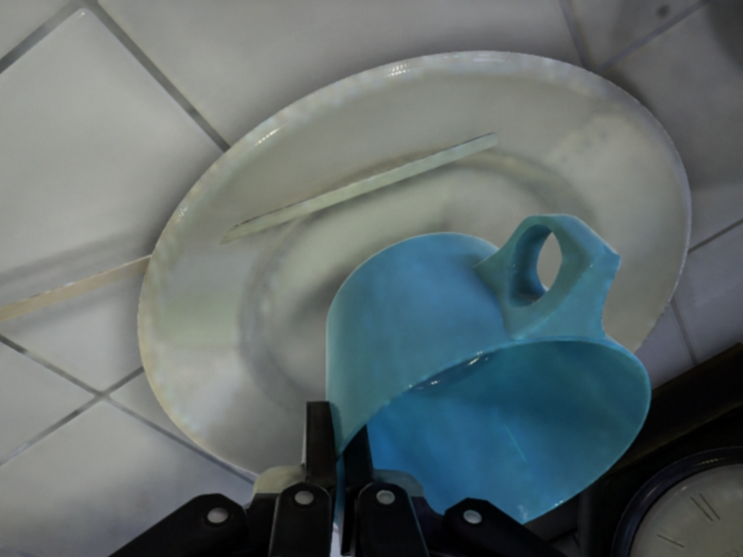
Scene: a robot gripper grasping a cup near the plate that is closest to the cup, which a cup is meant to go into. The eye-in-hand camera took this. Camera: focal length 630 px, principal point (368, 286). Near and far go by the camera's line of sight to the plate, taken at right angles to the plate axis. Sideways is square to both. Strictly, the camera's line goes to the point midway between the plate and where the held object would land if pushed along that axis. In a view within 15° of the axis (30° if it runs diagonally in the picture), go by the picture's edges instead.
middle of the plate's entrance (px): (431, 331)
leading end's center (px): (421, 309)
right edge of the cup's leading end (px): (510, 269)
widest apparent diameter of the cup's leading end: 194 px
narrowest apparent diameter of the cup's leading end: 132 px
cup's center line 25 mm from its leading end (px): (445, 359)
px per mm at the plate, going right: 2.6
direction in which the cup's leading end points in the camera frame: [-0.25, -0.64, 0.73]
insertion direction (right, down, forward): [-0.23, -0.64, 0.74]
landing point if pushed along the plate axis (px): (417, 300)
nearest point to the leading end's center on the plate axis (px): (435, 340)
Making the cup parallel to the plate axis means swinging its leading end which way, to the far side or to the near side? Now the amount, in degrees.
far side, 1 deg
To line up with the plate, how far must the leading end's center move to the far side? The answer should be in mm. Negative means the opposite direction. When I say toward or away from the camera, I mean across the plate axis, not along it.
18.6
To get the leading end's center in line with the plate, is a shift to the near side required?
no
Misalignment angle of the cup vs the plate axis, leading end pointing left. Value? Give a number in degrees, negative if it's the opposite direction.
1
